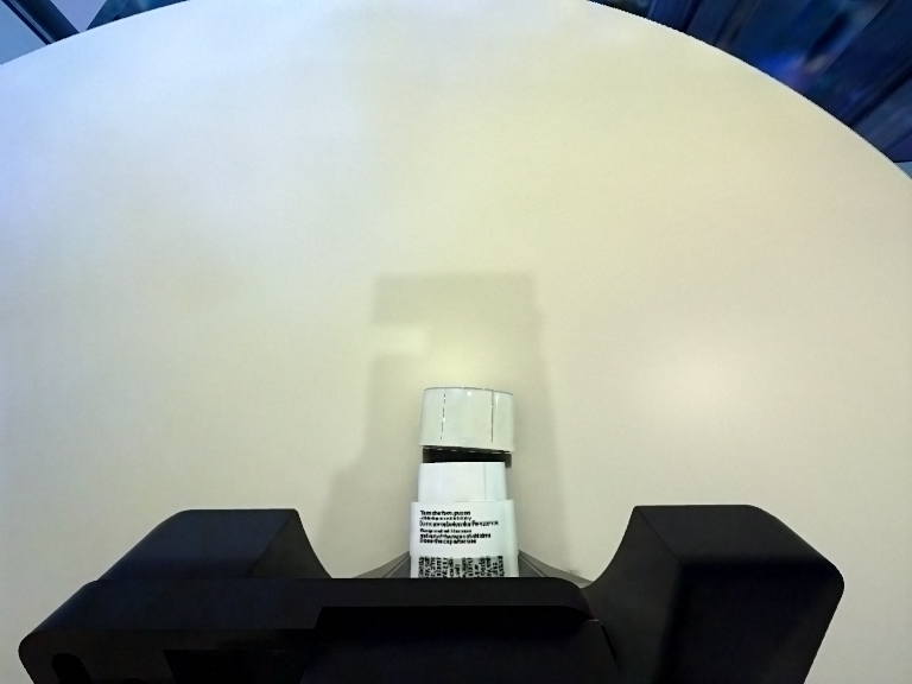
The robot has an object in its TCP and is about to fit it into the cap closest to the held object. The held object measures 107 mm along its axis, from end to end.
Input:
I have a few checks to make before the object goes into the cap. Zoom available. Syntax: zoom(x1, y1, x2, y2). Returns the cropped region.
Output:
zoom(380, 440, 550, 610)
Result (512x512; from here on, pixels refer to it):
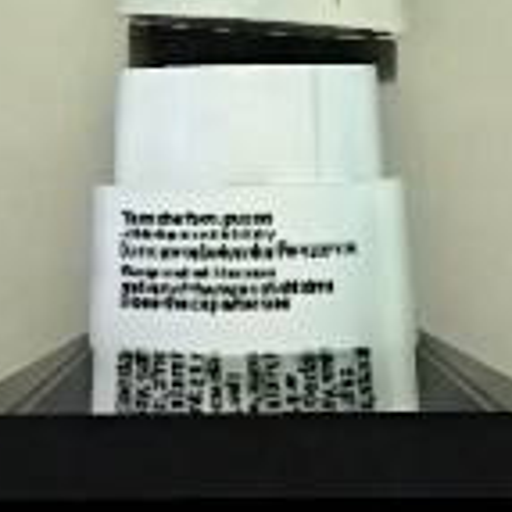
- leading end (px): [246, 70]
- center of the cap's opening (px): [259, 26]
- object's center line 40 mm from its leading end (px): [254, 380]
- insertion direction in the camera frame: [0.06, -0.92, 0.39]
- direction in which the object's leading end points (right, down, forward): [-0.02, -0.91, 0.42]
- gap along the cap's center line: 6 mm
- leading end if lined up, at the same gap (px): [257, 70]
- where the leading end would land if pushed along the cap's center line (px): [249, 26]
